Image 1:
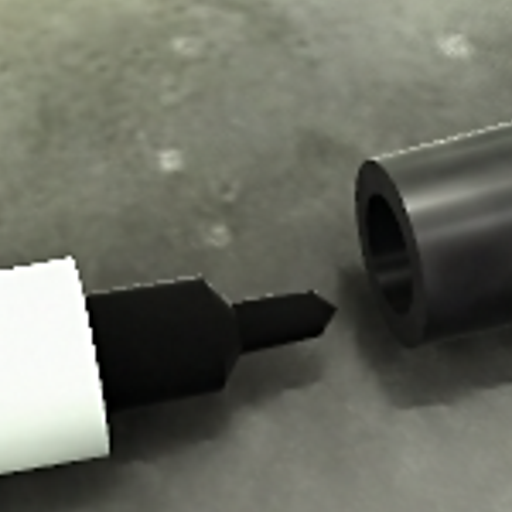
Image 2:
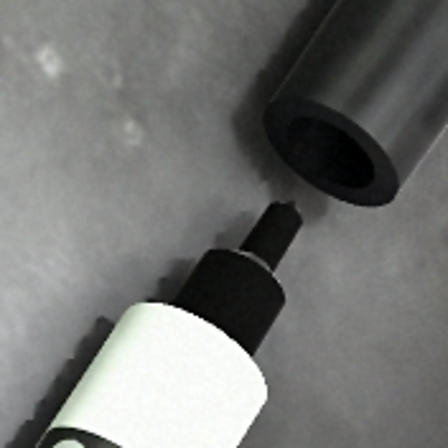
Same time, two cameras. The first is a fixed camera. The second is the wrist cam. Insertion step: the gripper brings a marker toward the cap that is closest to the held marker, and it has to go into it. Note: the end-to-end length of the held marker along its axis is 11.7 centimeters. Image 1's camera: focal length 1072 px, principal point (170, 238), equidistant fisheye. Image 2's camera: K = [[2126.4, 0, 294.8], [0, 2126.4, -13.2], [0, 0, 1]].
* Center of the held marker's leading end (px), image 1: (337, 308)
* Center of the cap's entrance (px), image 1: (388, 254)
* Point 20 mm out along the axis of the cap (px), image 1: (154, 310)
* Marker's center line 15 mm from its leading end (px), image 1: (162, 342)
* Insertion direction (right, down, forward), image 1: [0.97, -0.22, 0.10]
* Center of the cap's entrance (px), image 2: (330, 152)
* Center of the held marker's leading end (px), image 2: (294, 201)
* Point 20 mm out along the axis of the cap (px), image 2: (226, 300)
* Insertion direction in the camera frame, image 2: [0.51, -0.68, 0.53]
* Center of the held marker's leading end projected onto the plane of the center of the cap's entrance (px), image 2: (319, 165)
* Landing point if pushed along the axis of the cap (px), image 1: (393, 294)
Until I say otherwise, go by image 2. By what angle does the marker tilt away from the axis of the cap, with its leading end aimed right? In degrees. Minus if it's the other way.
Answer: -2
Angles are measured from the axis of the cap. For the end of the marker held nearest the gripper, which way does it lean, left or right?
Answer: right
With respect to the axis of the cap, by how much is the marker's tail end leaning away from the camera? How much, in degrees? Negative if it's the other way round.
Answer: -4
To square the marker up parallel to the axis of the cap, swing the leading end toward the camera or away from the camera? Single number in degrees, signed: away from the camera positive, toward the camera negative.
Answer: -4
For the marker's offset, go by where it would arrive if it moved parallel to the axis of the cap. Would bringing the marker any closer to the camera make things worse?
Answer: No
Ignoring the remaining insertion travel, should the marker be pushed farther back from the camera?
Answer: No.
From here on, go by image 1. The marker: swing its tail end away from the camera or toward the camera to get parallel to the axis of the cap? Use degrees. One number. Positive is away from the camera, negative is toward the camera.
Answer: 3
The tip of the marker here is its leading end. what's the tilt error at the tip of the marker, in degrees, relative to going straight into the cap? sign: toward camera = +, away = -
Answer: -3°
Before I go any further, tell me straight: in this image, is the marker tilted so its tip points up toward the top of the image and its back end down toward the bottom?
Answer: No
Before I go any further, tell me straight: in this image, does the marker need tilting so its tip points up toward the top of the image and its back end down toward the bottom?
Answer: Yes
